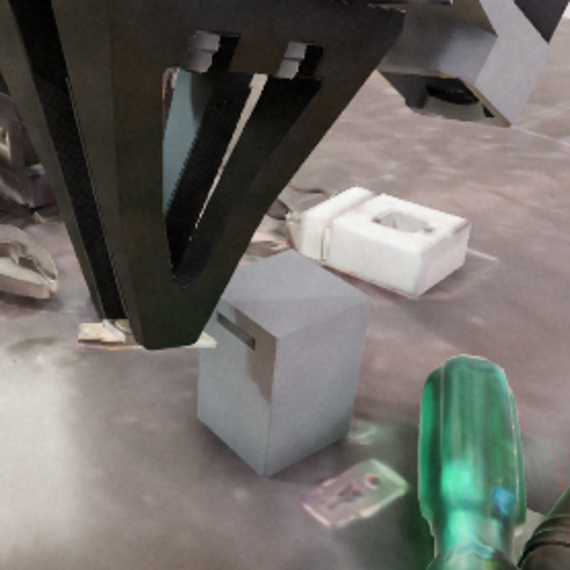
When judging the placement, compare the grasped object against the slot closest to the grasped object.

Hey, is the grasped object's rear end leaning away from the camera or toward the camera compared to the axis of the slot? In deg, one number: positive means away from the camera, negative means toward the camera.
-13
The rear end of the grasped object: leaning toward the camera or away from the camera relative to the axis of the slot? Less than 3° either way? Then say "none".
toward
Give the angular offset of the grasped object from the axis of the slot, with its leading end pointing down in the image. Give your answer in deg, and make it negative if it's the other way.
+19
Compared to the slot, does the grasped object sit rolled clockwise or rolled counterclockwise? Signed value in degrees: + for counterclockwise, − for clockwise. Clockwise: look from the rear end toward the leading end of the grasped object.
+7
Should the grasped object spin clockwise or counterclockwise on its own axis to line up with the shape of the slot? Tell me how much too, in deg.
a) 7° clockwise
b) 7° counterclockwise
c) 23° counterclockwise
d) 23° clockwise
a
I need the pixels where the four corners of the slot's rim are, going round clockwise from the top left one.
(217, 311), (252, 338), (252, 348), (217, 321)
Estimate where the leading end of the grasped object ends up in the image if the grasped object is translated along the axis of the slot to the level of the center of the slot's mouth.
(232, 321)
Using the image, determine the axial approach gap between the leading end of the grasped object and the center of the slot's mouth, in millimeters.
9.6 mm
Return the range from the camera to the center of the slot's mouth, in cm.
20.4 cm
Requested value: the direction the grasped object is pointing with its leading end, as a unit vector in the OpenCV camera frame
[0.81, 0.05, 0.58]
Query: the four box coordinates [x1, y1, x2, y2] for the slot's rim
[217, 311, 252, 348]
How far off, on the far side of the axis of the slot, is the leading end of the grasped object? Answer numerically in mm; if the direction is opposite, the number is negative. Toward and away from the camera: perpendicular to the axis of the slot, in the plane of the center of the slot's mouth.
-0.6
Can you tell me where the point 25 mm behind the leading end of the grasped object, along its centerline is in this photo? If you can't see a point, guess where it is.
(115, 330)
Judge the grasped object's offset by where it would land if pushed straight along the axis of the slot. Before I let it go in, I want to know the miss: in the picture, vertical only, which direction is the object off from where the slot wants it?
Up
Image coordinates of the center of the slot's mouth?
(234, 329)
